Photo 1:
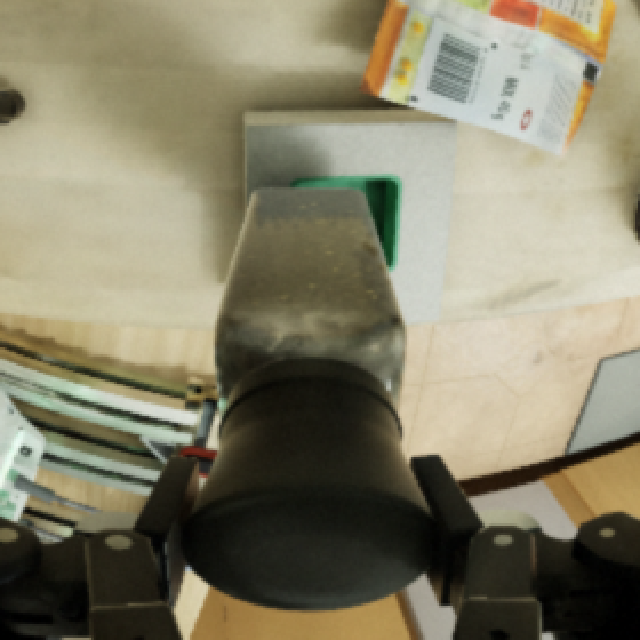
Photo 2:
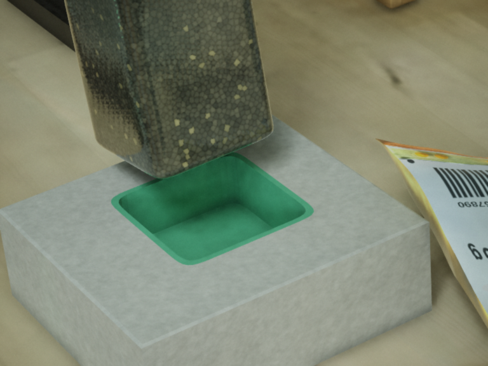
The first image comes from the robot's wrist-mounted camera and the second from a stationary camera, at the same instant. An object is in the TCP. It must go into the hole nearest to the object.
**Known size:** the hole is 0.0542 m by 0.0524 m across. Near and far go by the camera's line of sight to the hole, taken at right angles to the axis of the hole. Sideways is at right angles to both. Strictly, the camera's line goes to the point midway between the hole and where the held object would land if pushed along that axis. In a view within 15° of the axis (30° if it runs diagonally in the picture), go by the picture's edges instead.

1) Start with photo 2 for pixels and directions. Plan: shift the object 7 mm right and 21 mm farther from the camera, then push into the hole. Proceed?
Not yet. That move goes the wrong way. Tilt the object's back end 5° right and 6° closer to the camera, pivoting on its leading end. Shift the object 7 mm right and 21 mm closer to the camera. Then guide it straight in.

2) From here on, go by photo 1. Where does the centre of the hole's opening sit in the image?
(345, 228)

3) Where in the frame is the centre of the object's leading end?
(308, 237)

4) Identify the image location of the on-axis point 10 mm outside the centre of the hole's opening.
(349, 236)

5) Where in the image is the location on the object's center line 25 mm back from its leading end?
(308, 260)

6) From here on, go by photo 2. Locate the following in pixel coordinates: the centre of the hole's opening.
(210, 205)

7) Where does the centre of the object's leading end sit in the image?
(184, 139)

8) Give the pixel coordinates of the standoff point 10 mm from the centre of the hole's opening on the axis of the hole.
(208, 182)

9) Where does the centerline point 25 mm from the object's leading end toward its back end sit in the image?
(172, 78)

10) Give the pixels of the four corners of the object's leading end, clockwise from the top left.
(93, 144), (206, 99), (279, 135), (160, 184)

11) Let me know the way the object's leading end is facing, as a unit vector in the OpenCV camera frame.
[0.17, 0.89, 0.43]

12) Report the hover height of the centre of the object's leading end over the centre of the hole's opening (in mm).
17

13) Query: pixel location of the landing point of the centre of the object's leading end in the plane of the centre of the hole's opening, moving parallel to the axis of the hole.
(189, 178)

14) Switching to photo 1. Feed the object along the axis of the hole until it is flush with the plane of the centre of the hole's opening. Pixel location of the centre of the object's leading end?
(303, 224)

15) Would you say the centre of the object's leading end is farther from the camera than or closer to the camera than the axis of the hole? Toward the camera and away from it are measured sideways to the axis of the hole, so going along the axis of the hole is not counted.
closer

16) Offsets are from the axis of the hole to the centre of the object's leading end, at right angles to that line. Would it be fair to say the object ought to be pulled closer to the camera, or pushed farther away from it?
pushed
